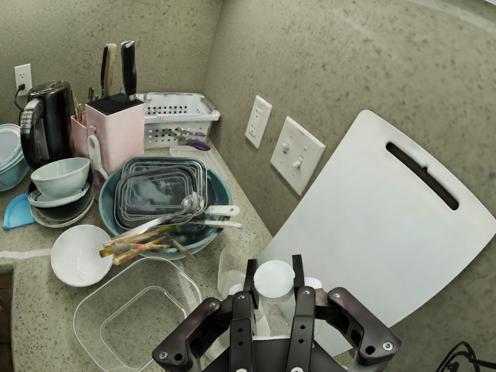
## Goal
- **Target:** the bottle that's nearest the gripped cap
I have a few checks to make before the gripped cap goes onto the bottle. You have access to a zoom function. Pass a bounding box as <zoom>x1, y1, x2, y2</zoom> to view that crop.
<zoom>230, 240, 330, 340</zoom>
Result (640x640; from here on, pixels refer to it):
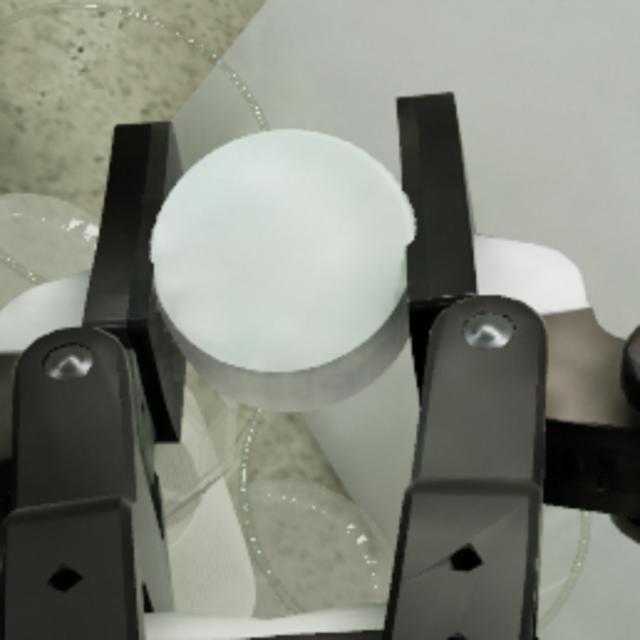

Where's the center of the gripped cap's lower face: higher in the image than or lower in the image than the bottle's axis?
higher

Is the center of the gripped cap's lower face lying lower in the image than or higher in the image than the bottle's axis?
higher
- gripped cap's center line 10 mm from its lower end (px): (286, 267)

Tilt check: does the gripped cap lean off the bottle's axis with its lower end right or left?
right

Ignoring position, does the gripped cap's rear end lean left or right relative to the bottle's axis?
left

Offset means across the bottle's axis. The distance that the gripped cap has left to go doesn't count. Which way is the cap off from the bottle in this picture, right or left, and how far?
Right, 6.2 mm

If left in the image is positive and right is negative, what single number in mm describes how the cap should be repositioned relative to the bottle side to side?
+6.2 mm
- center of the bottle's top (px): (156, 420)
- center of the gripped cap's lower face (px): (294, 293)
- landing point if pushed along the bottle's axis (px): (198, 405)

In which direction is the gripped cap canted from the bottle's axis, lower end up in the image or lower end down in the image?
up

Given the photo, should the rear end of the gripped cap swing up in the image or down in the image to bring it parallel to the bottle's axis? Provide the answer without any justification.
up
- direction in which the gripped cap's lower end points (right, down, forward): [0.19, 0.68, 0.70]
